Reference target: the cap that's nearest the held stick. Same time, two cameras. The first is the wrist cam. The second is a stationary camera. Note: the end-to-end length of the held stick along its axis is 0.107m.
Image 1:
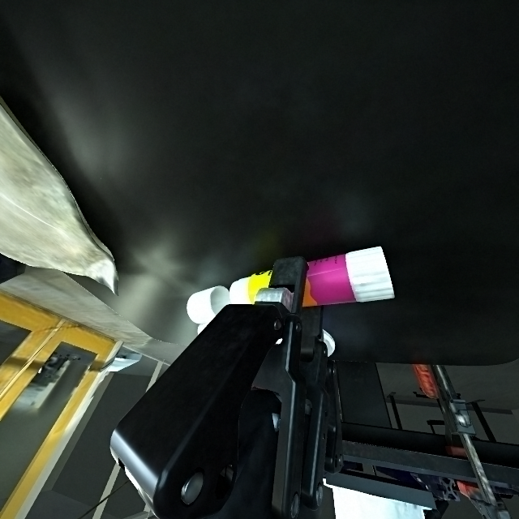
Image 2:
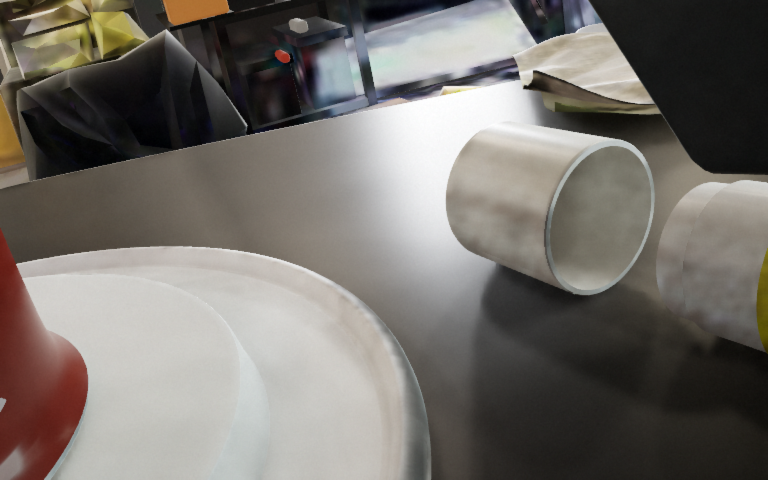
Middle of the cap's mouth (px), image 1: [222, 302]
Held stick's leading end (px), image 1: [238, 295]
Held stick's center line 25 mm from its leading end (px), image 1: [263, 291]
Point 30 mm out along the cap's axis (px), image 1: [249, 295]
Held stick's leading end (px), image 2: [700, 250]
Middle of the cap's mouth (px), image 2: [602, 219]
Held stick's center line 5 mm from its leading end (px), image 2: [726, 256]
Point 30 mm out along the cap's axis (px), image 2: [748, 260]
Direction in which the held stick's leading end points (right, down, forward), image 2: [-0.53, -0.19, 0.83]
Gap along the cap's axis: 19.8 mm
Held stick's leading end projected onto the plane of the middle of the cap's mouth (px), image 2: [610, 224]
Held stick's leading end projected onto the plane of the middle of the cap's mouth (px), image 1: [221, 299]
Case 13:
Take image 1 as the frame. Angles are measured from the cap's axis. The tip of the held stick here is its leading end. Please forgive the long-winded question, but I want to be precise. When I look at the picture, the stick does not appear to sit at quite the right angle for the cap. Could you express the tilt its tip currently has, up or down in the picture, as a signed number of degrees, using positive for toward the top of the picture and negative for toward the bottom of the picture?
+4°
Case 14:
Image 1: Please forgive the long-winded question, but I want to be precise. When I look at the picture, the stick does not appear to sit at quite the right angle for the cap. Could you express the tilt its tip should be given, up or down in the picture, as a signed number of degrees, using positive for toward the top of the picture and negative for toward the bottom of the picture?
-4°
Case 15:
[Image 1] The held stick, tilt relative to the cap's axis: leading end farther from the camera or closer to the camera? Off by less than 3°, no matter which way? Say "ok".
ok
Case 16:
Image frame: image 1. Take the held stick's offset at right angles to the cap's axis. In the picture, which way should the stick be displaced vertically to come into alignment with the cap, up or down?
Down
